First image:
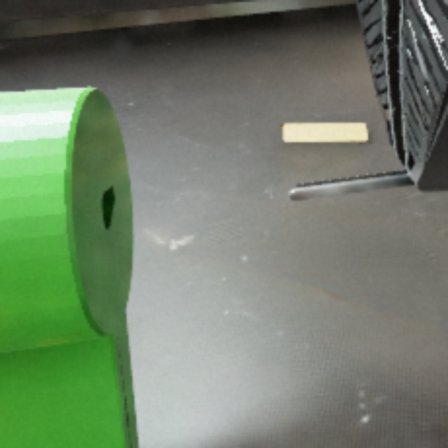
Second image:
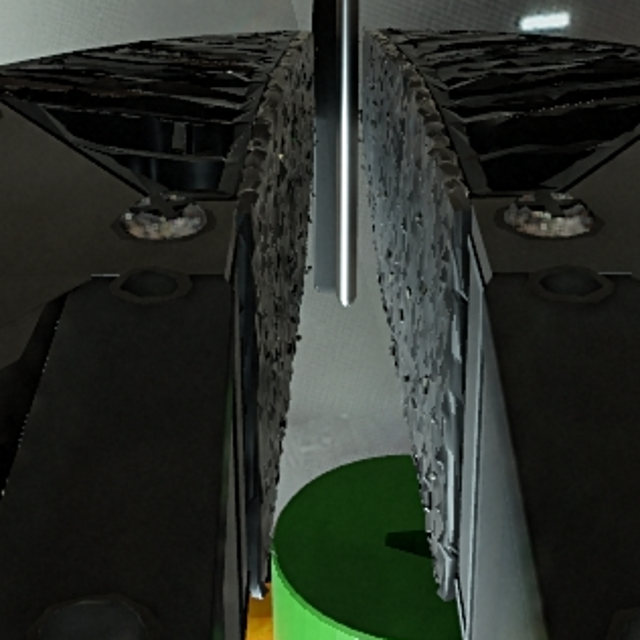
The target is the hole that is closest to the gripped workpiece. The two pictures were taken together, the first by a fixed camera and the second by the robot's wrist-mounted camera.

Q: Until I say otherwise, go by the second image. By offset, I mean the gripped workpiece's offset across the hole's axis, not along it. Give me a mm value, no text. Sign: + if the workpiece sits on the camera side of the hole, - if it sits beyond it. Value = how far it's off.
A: -7

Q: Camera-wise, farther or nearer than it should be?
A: Farther

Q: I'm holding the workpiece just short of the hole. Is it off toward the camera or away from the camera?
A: It's off away from the camera.

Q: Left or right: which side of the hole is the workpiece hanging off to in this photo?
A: left

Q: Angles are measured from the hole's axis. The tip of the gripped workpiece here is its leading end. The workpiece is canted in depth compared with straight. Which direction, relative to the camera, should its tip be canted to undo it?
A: Toward the camera

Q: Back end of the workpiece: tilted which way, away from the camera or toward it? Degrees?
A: Toward the camera, 2°

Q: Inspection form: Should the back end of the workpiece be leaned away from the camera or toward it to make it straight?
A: The back end should be leaned 2° away from the camera.
